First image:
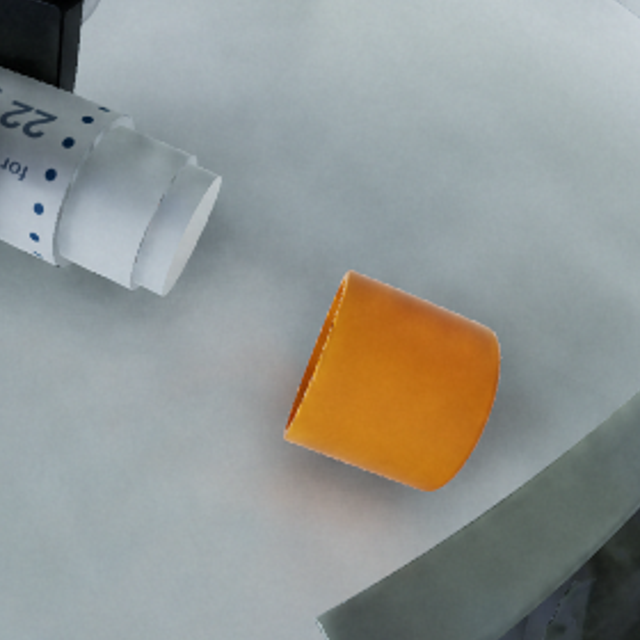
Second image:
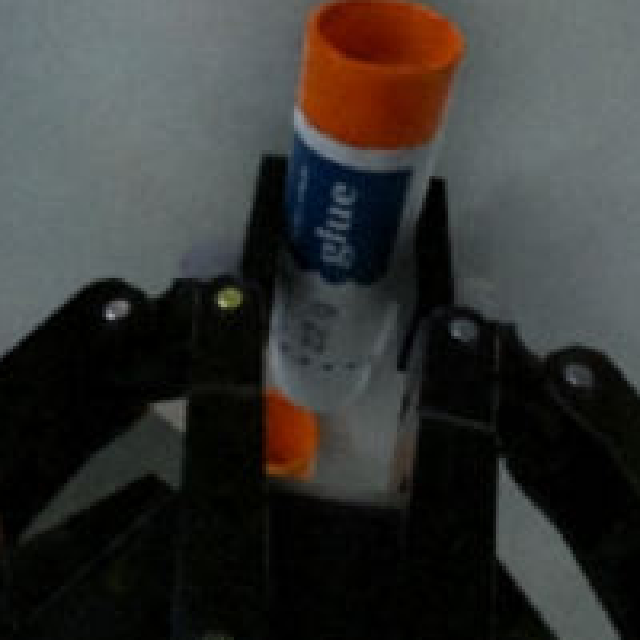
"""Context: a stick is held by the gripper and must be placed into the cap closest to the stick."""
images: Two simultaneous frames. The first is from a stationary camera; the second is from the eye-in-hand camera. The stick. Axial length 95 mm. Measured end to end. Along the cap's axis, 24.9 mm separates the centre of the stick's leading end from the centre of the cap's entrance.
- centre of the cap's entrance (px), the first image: (315, 353)
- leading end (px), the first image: (192, 236)
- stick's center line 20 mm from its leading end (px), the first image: (84, 187)
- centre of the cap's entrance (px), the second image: (268, 427)
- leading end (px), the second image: (317, 375)
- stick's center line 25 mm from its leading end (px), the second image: (331, 307)
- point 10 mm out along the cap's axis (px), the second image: (272, 400)
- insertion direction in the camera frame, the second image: [-0.11, 0.86, 0.50]
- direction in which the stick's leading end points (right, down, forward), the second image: [-0.09, 0.78, 0.62]
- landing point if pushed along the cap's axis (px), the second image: (304, 444)
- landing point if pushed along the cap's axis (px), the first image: (338, 291)

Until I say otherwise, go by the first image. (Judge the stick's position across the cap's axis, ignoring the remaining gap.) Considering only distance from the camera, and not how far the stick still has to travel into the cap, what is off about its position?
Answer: It is too far from the camera

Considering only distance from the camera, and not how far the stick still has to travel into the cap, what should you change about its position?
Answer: Move it closer to the camera

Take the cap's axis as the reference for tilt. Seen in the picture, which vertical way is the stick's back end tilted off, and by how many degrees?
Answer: Up, 5°

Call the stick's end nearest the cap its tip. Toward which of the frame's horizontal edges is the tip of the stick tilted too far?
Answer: Toward the bottom edge

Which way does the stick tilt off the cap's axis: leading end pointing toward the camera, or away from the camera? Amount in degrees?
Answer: 7° away

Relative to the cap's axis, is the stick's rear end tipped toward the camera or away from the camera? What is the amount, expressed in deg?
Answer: 7° toward

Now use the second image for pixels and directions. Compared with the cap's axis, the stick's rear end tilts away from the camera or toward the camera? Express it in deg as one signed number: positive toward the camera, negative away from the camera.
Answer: 8

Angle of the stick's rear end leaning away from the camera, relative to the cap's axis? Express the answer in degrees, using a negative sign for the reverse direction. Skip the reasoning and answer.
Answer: -8
